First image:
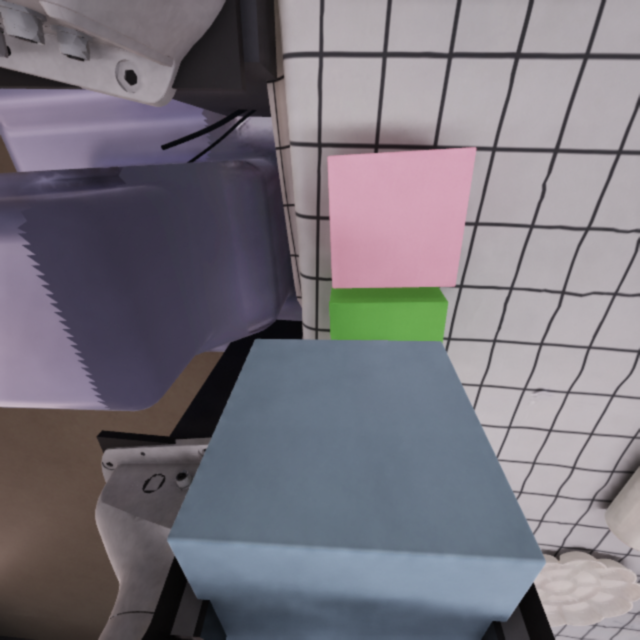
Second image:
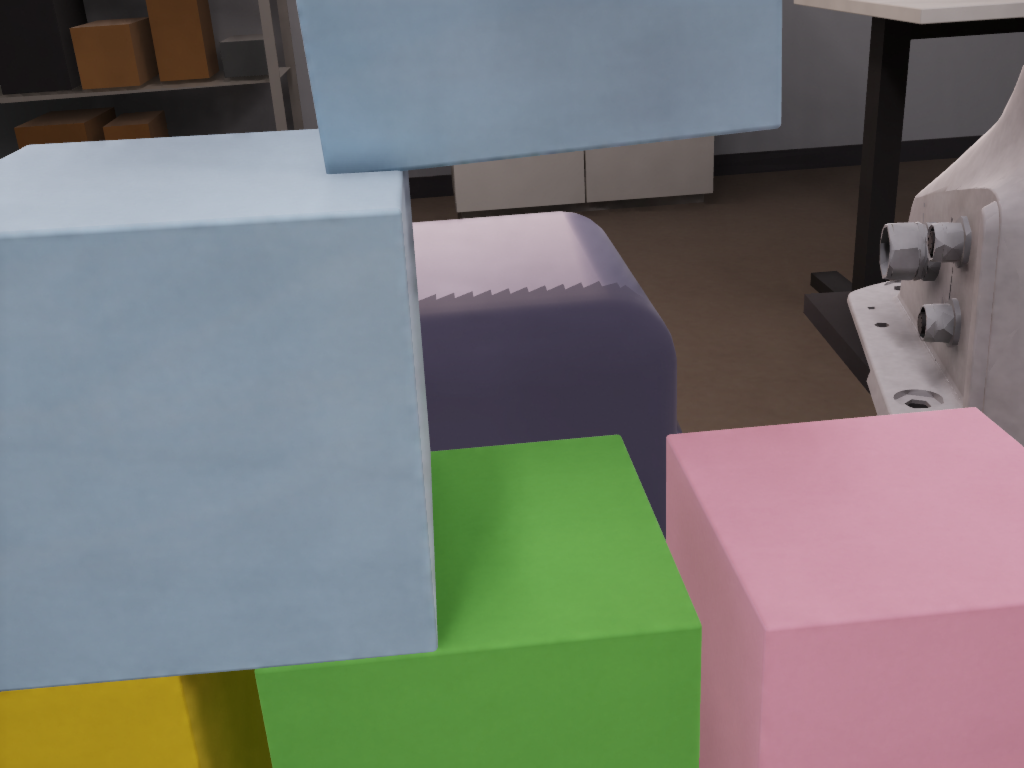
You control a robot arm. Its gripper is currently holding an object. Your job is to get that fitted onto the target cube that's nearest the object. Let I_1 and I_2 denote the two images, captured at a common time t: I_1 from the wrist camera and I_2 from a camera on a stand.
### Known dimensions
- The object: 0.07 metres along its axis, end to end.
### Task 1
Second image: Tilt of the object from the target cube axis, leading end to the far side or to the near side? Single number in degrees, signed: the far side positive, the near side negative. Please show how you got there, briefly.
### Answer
If it were straight, the object would be seen about 81° from end-on
It's seen about 80° from end-on
Its rear end leans 81 - 80 = 1° to the near side, so its leading end points to the far side
So: 1

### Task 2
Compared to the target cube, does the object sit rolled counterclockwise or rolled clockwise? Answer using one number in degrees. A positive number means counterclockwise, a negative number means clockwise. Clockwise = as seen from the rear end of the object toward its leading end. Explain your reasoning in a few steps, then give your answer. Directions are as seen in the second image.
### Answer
Across its leading end, its midline runs from (346, 136) to (726, 93)
Matched to the target cube, that would run from (345, 137) to (724, 92)
So it's rolled about 2° clockwise
So: -2

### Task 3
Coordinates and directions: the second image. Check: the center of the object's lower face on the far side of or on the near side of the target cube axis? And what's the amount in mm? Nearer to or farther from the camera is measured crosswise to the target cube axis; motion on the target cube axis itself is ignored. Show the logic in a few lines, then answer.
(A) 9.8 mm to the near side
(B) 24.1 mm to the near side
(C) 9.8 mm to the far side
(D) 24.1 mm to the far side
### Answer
The second image: leading end at (536, 114), target cube at (547, 523)
The first image: leading end at (345, 407), target cube at (386, 332)
Let g be the gap along the axis, d the offset away from the second image's camera, and s the offset to the right in the second image
s ≈ 1.6 mm
In the second image it looks 73.6 mm out along the axis: 0.86 g + 0.51 d = 73.6
In the first image it looks -22.7 mm across the axis (right is positive): -0.96 d + 0.29 s = -22.7
Solving: g = 71.3 mm, d = 24.1 mm
So: D

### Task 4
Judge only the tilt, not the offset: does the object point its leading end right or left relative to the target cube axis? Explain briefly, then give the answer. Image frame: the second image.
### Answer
Leading end at (536, 114)
10 mm back along its center line: (531, 57)
If it were straight, that would be at (533, 57)
The difference has a component of 2.4 px left
At about 5.62 px/mm, that's 2.4 / 5.62 = 0.4 mm
Its rear end leans asin(0.4 / 10) = 2° that way, so its leading end points right
So: Right
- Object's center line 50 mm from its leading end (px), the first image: (345, 534)
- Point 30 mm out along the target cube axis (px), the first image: (391, 360)
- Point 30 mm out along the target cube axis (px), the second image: (539, 375)
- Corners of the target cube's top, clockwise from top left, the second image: (432, 448), (622, 431), (706, 625), (440, 652)
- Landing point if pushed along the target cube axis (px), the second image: (552, 462)
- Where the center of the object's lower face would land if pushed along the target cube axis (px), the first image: (347, 327)

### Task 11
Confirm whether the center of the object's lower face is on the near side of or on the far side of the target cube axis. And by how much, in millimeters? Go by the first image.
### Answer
Near side, 6.0 mm

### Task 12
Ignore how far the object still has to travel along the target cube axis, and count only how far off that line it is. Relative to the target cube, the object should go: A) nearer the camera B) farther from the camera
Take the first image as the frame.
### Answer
B
